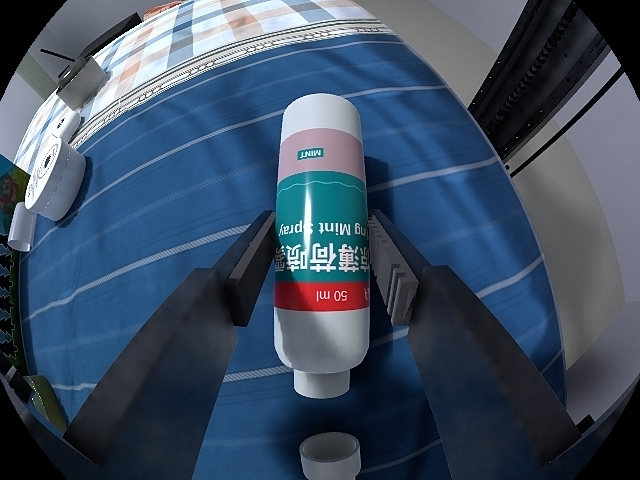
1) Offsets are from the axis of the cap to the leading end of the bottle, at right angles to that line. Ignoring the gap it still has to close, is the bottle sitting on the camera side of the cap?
Yes
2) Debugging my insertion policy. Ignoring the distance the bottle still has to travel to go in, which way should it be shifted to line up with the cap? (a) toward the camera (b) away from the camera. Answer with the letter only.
b
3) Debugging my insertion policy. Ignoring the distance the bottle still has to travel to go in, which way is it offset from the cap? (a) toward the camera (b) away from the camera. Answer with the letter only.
a
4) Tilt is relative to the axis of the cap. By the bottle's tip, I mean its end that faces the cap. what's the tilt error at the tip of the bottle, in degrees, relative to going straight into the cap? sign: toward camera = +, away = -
-5°
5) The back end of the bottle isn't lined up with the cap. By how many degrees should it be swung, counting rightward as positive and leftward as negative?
-6°
